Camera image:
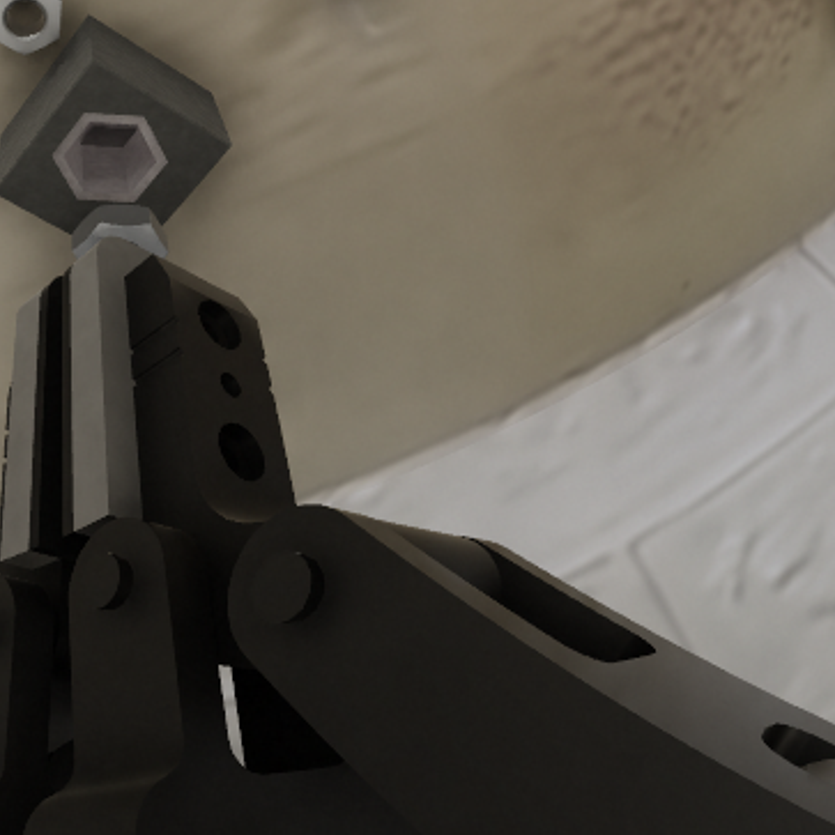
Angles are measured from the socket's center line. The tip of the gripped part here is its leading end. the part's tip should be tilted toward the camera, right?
no
